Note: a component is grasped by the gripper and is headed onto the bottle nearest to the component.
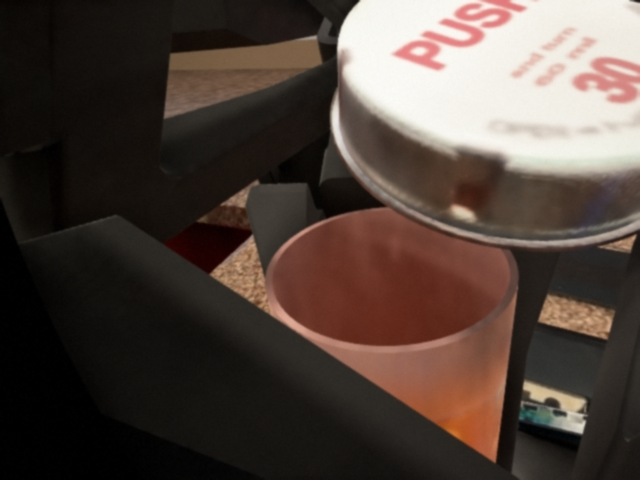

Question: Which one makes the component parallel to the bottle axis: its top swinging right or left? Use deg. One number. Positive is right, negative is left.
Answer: -8
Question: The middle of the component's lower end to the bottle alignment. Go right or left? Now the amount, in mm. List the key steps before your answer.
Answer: Leading end at [501, 115], bottle at [386, 264]
Gap along the axis ≈ 27.7 mm
Pushed straight on, it lands at [490, 250]
Its miss has a component of 104.3 px right
Scale that way ≈ 5.1 px/mm
Offset = 104.3 / 5.1 = 20.5 mm
Answer: Left, 20.5 mm
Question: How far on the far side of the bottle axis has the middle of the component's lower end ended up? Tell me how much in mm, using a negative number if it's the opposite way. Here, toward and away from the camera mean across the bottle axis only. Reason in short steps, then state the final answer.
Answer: Leading end at [501, 115], bottle at [386, 264]
Gap along the axis ≈ 27.7 mm
Pushed straight on, it lands at [490, 250]
Its miss has a component of 15.9 px to the far side
Scale that way ≈ 2.74 px/mm
Offset = 15.9 / 2.74 = 5.8 mm
Answer: +5.8
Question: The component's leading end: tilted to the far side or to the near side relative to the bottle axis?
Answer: Far side
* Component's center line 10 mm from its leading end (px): [516, 63]
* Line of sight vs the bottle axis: 56°
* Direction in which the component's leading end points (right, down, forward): [0.04, 0.63, 0.78]
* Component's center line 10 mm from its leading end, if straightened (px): [505, 55]
